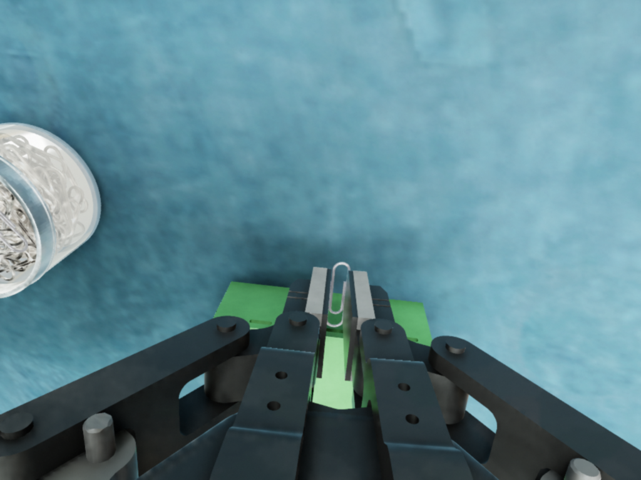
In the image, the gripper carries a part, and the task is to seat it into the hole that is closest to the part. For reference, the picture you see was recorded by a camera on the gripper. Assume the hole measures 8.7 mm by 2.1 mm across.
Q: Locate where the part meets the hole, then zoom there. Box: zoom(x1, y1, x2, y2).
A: zoom(300, 270, 400, 370)
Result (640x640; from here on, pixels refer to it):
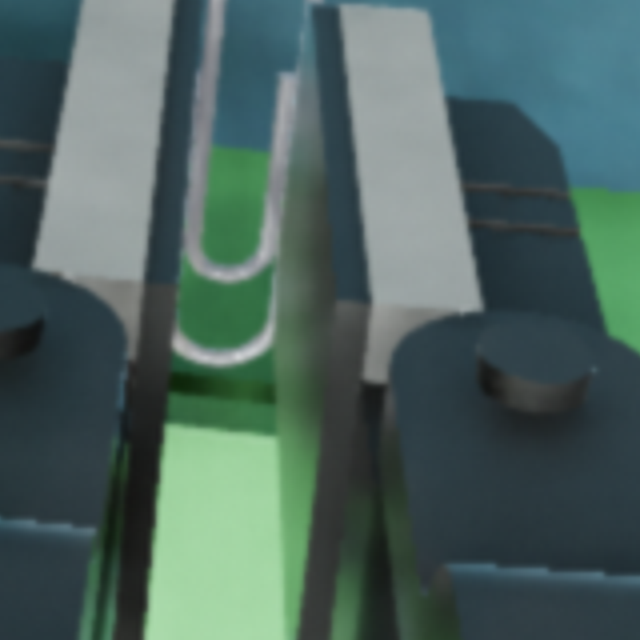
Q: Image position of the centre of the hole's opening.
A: (215, 387)
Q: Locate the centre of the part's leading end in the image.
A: (217, 364)
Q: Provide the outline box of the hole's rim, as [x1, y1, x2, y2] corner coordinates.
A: [143, 368, 286, 406]
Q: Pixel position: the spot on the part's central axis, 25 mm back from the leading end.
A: (256, 9)
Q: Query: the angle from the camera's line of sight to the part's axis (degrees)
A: 53°
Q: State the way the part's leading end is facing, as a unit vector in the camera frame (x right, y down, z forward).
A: [-0.07, 0.90, 0.44]
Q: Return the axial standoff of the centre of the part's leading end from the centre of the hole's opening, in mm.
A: 1.5 mm
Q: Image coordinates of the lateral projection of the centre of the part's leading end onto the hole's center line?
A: (217, 367)
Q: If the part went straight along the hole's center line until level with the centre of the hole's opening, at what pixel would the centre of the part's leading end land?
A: (215, 384)
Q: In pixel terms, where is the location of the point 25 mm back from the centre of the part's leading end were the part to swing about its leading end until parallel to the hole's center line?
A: (261, 8)
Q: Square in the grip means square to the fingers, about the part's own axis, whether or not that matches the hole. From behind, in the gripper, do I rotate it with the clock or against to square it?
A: with
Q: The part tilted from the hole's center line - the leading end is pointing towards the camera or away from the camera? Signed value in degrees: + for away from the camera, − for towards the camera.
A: 0
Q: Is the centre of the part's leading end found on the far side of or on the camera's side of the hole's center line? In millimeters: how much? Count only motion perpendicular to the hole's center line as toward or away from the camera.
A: far side, 0.2 mm
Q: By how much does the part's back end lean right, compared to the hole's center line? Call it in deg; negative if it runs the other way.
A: -1
